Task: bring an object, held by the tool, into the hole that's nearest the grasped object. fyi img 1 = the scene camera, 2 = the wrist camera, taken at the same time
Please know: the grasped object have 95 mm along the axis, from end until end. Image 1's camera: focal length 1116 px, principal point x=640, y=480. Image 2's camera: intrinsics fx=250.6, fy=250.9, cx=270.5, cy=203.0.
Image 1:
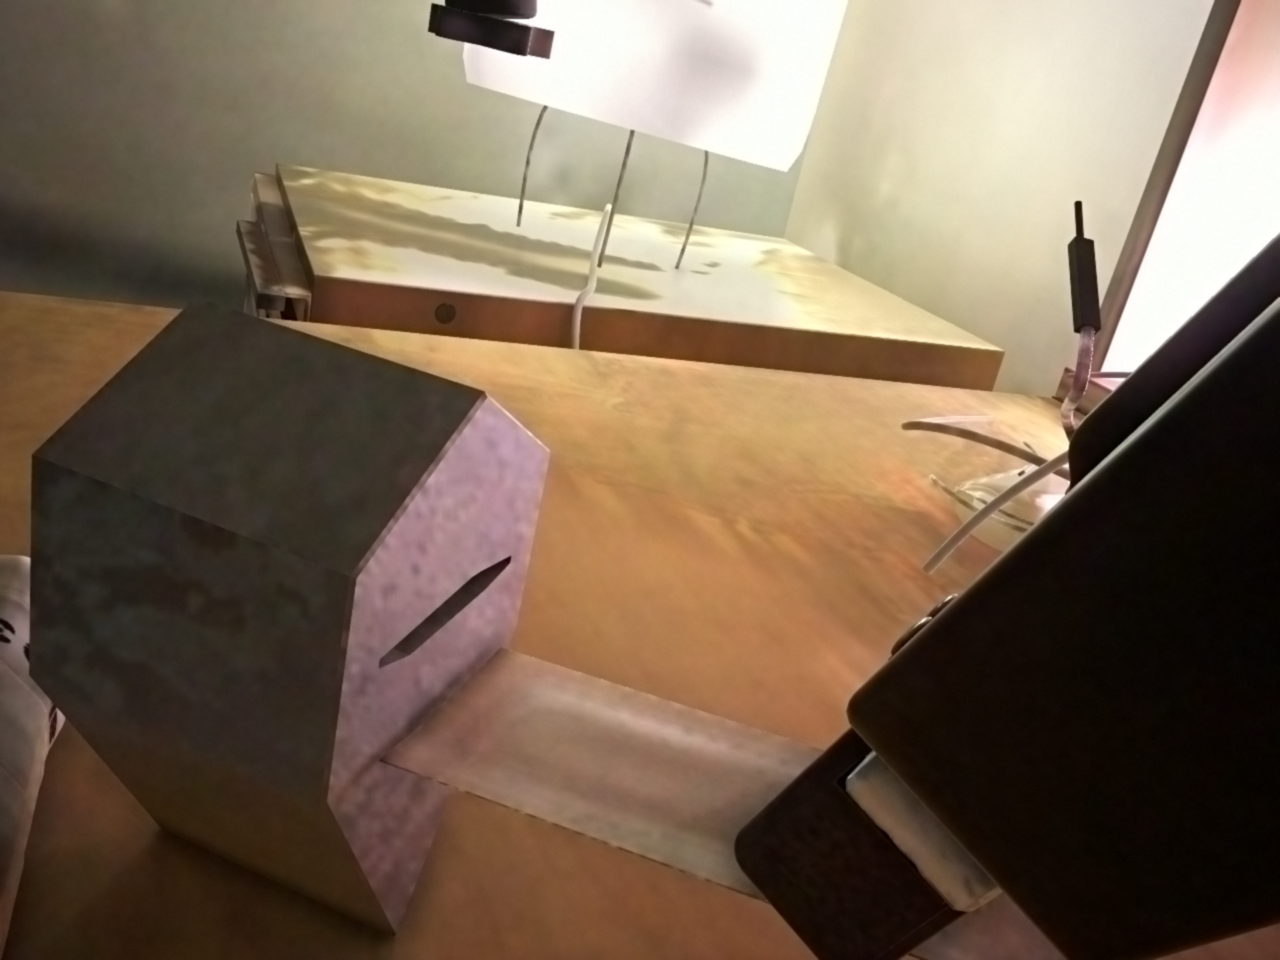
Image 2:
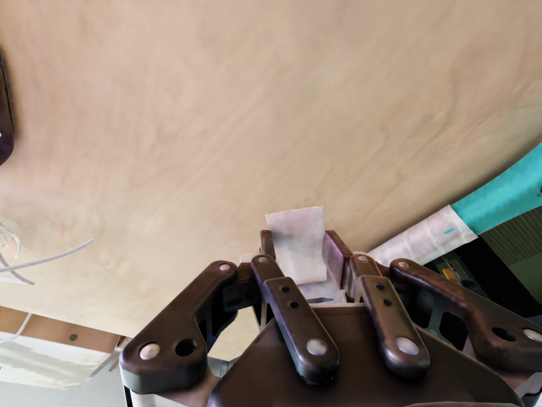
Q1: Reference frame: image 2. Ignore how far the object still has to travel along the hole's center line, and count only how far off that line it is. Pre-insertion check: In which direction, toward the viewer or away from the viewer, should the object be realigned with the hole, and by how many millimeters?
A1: Toward the viewer, 16.4 mm
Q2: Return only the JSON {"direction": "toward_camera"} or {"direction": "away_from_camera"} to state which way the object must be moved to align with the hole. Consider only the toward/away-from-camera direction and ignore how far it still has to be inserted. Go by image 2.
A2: {"direction": "toward_camera"}
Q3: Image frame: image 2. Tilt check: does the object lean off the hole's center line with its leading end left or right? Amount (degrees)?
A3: left, 1.2°
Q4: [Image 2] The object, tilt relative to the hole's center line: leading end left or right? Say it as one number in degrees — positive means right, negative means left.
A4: -1.2
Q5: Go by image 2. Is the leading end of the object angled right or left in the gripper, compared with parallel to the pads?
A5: right
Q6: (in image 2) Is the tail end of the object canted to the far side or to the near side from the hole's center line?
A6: near side
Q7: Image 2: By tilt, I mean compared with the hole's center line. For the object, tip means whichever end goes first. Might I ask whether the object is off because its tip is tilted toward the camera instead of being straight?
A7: No
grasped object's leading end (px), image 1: x=445, y=700
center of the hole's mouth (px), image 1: x=452, y=606
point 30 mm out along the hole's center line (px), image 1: x=640, y=678
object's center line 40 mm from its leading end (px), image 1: x=692, y=784
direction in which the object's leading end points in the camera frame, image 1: [-0.92, -0.24, 0.30]
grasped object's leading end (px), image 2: x=306, y=283
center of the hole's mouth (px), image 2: x=309, y=301
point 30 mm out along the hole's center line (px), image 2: x=305, y=282
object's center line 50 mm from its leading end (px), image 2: x=300, y=251
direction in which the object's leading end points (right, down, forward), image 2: [0.18, 0.68, 0.71]
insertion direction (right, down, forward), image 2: [0.20, 0.74, 0.64]
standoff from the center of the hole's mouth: 1.2 mm
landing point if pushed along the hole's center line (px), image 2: x=306, y=284
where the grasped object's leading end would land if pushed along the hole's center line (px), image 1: x=438, y=697
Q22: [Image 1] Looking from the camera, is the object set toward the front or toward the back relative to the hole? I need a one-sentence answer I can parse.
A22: It is set toward the back.
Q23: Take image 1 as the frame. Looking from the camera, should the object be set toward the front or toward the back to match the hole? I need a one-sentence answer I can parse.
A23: It should be set toward the front.
